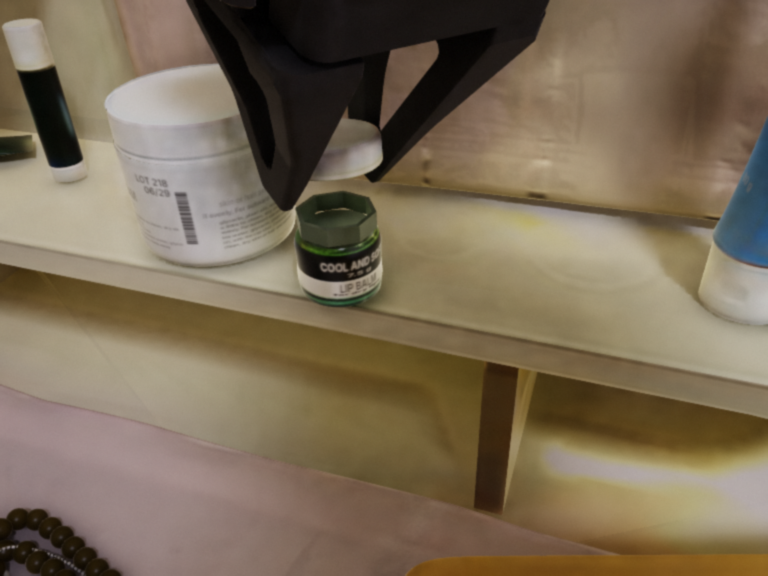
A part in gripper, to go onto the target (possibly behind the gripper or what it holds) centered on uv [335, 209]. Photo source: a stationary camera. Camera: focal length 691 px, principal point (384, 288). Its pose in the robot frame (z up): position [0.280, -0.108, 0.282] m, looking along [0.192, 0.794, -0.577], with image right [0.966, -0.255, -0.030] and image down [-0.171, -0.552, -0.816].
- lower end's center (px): (331, 161)
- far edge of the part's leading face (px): (330, 144)
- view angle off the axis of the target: 61.4°
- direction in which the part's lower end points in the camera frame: [0.06, 0.85, 0.53]
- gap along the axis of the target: 17.5 mm
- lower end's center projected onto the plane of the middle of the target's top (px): (335, 210)
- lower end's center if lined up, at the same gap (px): (331, 161)
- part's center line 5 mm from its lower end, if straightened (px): (330, 146)
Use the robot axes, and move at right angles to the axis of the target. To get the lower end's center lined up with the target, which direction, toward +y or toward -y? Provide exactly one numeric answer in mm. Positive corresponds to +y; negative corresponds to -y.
+0.4
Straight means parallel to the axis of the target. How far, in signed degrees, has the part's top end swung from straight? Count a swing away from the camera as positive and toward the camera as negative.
+3.6°
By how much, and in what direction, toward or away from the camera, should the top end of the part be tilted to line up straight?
3.6° toward the camera
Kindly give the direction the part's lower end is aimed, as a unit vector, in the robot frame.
[0.01, -0.07, -1.00]
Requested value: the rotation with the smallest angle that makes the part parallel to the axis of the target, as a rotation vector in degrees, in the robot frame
[4, 1, 0]
